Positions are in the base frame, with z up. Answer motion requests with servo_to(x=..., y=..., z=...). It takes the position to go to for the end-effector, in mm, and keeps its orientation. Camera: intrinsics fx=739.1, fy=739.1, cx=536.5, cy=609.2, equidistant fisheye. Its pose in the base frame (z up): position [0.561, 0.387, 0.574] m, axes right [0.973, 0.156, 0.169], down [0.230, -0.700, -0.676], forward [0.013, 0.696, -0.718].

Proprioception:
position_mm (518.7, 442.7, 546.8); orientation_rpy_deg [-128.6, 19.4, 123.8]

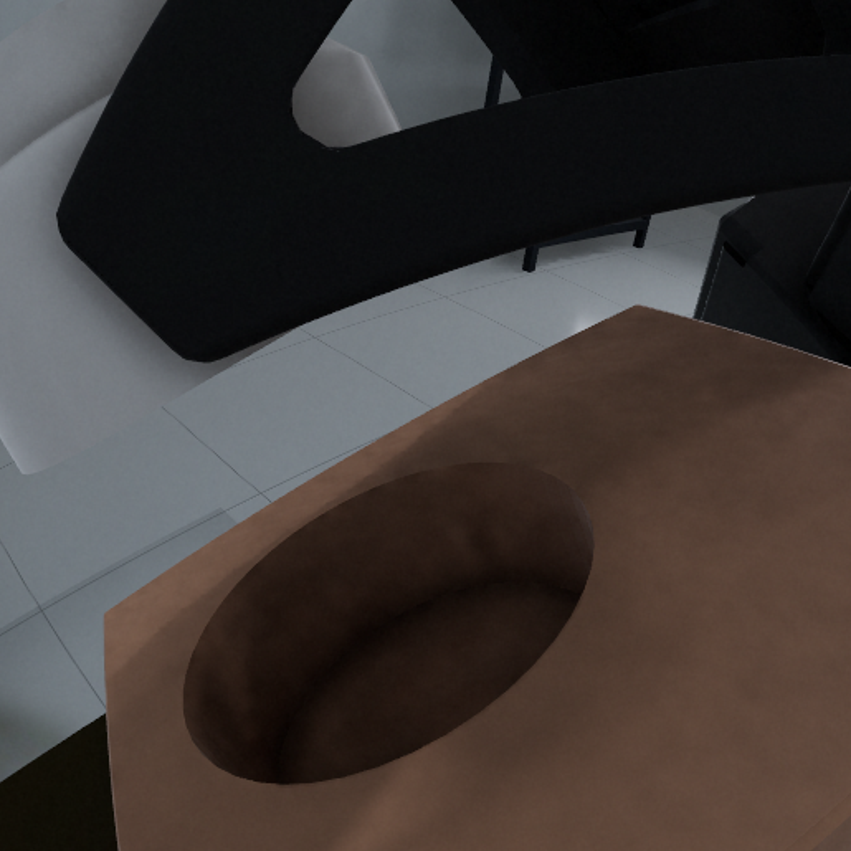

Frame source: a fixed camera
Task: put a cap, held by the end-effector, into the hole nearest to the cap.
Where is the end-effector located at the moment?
(518.7, 442.7, 546.8)

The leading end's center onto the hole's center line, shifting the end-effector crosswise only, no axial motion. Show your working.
Now at (518.7, 442.7, 546.8)
Move by (4.6, -6.3, 2.3)
x: 518.7 + 4.6 = 523.3
y: 442.7 - 6.3 = 436.4
z: 546.8 + 2.3 = 549.1
Answer: servo_to(x=523.3, y=436.4, z=549.1)

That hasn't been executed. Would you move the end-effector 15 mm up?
servo_to(x=518.7, y=442.7, z=561.8)
